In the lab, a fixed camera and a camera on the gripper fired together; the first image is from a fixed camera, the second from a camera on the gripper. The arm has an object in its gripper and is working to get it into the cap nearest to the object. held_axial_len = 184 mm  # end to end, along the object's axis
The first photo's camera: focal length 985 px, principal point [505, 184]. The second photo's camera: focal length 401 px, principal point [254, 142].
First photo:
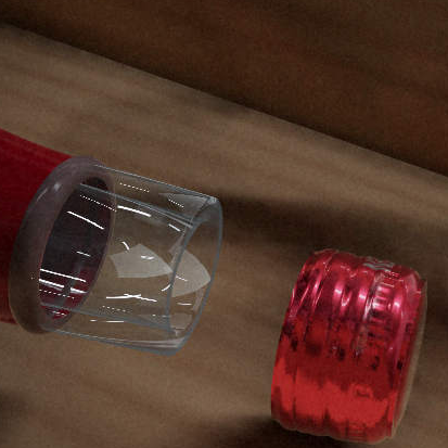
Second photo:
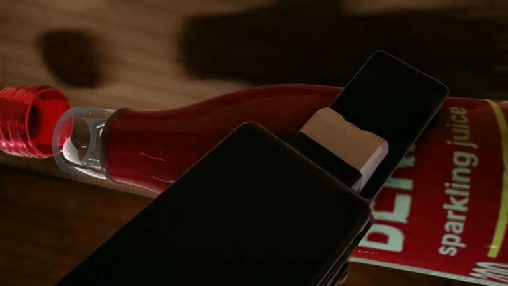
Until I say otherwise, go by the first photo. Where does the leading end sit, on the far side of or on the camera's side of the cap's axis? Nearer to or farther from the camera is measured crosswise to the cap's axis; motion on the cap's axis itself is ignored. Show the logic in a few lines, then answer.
The first photo: leading end at [192, 276], cap at [297, 335]
The second photo: leading end at [75, 140], cap at [51, 122]
Let g be the gap along the axis, d the offset away from the first photo's camera, and s the offset downward in the first photo
s ≈ -5.5 mm
In the first photo it looks 17.1 mm out along the axis: 0.98 g - 0.18 d = 17.1
In the second photo it looks 8.2 mm out along the axis: 0.79 g + 0.62 d - 0.03 s = 8.2
Solving: g = 16.1 mm, d = -7.5 mm
Answer: camera's side
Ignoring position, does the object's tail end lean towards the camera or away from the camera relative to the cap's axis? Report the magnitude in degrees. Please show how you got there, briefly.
Leading end at [192, 276]
20 mm back along its center line: [63, 243]
If it were straight, that would be at [62, 249]
The difference has a component of 1.2 px towards the camera
At about 2.89 px/mm, that's 1.2 / 2.89 = 0.4 mm
Its tail end leans asin(0.4 / 20) = 1° that way, so its leading end points away from the camera
Answer: towards, 1°
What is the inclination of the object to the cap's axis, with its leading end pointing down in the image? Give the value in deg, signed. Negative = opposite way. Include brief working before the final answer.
Leading end at [192, 276]
20 mm back along its center line: [63, 243]
If it were straight, that would be at [62, 249]
The difference has a component of 5.4 px up in the image
At about 6.77 px/mm, that's 5.4 / 6.77 = 0.8 mm
Its tail end leans asin(0.8 / 20) = 2° that way, so its leading end points down in the image
Answer: 2
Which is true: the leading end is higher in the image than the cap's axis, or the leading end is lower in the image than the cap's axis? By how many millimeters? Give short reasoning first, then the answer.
Leading end at [192, 276], cap at [297, 335]
Gap along the axis ≈ 16.0 mm
Pushed straight in, it lands at [297, 297]
Its miss has a component of 36.4 px up in the image
Scale that way ≈ 6.65 px/mm
Offset = 36.4 / 6.65 = 5.5 mm
Answer: higher, 5.5 mm
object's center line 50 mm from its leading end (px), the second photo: [205, 156]
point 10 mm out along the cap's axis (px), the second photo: [74, 124]
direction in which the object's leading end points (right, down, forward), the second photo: [-0.97, -0.11, 0.21]
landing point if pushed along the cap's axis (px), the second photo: [37, 137]
